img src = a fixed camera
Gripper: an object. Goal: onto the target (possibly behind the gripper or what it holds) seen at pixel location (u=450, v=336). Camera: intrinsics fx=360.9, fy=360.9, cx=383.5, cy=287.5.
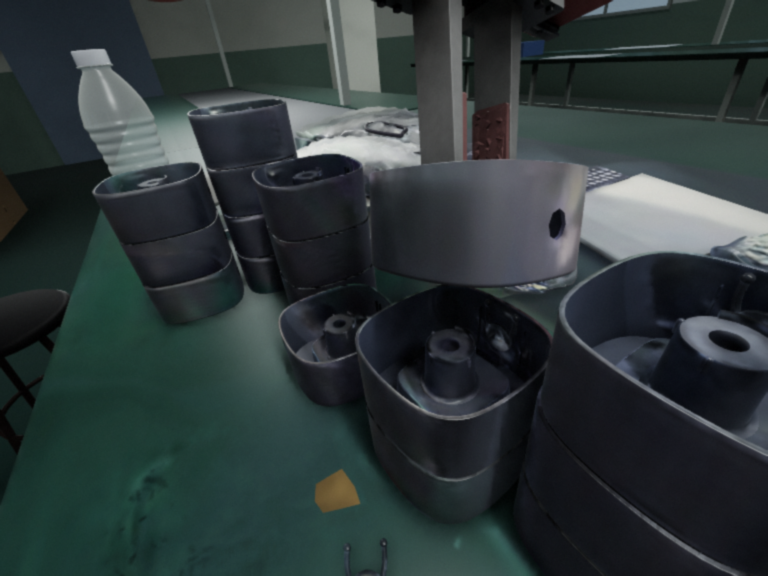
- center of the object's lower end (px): [468, 266]
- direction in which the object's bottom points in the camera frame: [0.01, 0.97, 0.23]
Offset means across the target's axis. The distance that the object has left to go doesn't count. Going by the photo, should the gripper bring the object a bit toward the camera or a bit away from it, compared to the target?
A bit toward the camera, 17.8 mm.
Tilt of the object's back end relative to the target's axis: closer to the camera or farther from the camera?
farther
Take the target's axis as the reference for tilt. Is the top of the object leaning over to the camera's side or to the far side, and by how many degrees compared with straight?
To the far side, 21 degrees.
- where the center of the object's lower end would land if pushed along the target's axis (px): [466, 314]
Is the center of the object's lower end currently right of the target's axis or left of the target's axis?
right
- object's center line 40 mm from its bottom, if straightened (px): [472, 182]
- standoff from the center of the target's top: 2.83 cm
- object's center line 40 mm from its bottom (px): [472, 178]
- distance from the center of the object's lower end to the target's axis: 1.92 cm
